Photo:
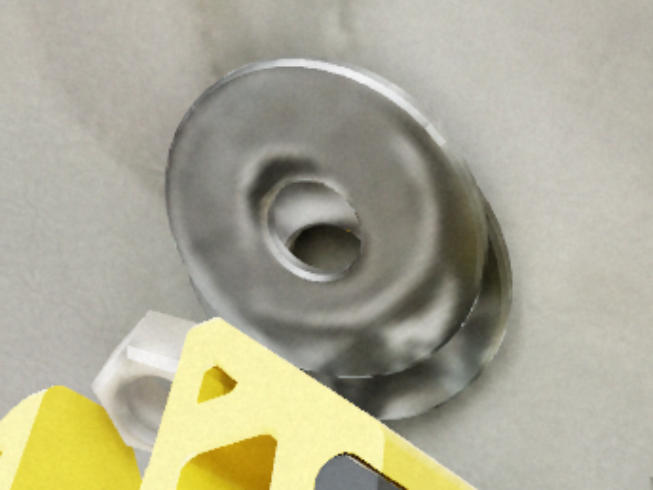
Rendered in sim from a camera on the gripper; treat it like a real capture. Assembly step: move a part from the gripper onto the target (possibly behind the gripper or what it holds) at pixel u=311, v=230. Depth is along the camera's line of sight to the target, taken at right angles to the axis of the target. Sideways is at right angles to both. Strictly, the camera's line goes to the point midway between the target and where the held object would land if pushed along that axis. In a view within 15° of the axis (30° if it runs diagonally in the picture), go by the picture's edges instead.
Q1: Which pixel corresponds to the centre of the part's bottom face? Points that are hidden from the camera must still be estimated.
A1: (183, 370)
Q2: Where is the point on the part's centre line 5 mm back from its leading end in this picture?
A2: (167, 397)
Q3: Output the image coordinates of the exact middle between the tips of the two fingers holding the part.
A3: (148, 365)
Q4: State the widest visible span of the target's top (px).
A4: 350
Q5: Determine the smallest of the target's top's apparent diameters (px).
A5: 284
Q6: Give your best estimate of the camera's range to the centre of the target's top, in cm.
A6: 16.0 cm
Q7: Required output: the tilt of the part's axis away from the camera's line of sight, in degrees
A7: 45
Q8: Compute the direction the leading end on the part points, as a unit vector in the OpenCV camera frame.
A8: [0.40, -0.63, 0.67]
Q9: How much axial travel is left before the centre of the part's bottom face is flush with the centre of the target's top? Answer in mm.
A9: 26 mm
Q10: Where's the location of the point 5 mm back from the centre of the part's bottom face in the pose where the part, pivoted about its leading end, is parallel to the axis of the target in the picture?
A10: (161, 393)
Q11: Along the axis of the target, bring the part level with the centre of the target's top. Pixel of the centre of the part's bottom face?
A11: (285, 268)
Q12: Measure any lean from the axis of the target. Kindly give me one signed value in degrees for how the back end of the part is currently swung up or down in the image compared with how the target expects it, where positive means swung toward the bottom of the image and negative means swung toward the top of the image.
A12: +10°
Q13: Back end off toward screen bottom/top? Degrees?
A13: Toward screen bottom, 10°
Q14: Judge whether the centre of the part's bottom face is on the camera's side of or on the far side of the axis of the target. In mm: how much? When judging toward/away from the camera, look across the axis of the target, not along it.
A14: 7 mm to the far side
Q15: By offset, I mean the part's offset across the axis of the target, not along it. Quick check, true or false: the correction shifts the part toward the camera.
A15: True
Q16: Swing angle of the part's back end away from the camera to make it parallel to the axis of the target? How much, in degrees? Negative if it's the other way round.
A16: 2
